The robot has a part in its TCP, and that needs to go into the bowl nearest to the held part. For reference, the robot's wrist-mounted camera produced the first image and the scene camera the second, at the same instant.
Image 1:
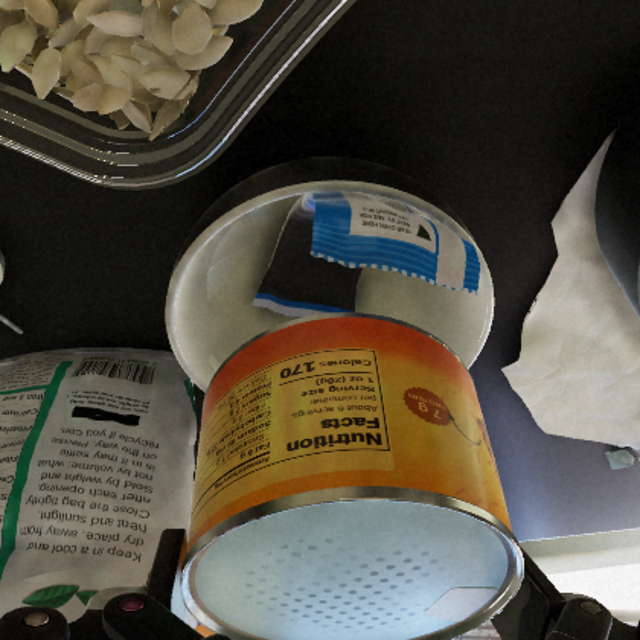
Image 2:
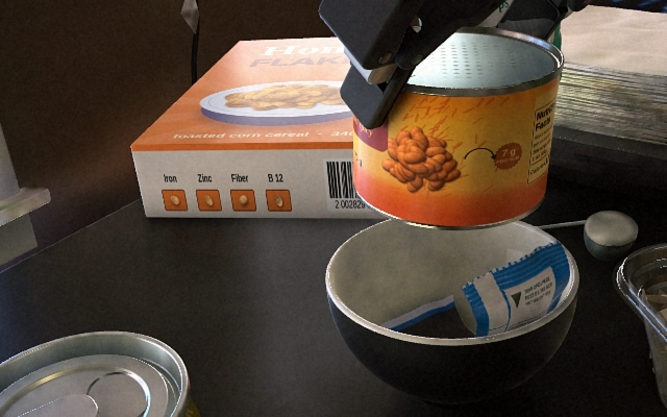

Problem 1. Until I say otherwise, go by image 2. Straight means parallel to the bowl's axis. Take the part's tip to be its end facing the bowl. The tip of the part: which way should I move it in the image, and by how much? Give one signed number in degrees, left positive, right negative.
-4°
